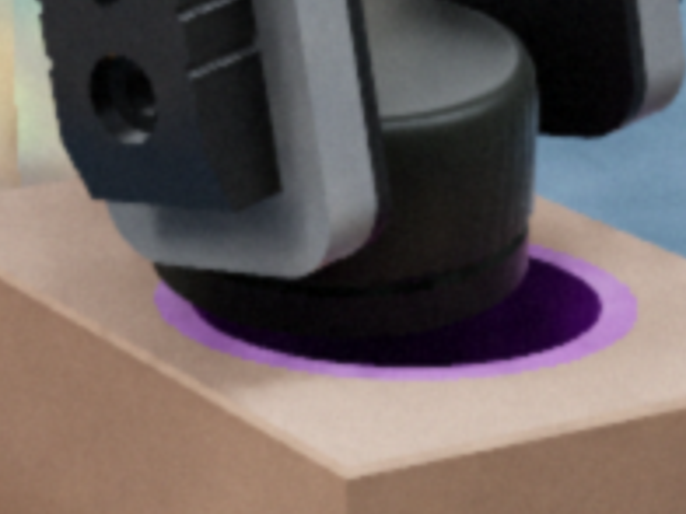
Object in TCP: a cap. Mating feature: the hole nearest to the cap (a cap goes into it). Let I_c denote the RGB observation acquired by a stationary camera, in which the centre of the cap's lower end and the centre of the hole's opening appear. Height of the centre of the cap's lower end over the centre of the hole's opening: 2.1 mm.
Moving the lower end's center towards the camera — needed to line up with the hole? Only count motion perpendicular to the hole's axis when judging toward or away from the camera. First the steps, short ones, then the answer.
Lower end at (338, 256), hole at (394, 299)
Gap along the axis ≈ 2.1 mm
Pushed straight in, it lands at (337, 282)
Its miss has a component of 14.8 px away from the camera
Scale that way ≈ 4.11 px/mm
Offset = 14.8 / 4.11 = 3.6 mm
Answer: yes

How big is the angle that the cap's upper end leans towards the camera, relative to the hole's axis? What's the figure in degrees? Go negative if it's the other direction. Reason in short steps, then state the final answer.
If it were straight, the cap would be seen about 72° from end-on
It's seen about 64° from end-on
Its upper end leans 72 - 64 = 8° towards the camera, so its lower end points away from the camera
Answer: 8

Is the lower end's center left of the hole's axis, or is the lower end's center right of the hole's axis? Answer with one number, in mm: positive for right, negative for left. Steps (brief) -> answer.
Lower end at (338, 256), hole at (394, 299)
Gap along the axis ≈ 2.1 mm
Pushed straight in, it lands at (337, 282)
Its miss has a component of 57.6 px left
Scale that way ≈ 13.09 px/mm
Offset = 57.6 / 13.09 = 4.4 mm
Answer: -4.4
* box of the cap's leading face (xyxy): [151, 178, 527, 341]
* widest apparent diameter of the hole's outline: 412 px
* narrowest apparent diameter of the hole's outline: 130 px
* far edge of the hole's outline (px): (394, 237)
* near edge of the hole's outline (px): (394, 367)
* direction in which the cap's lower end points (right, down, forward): [0.04, 0.89, 0.45]
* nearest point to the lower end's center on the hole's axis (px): (395, 272)
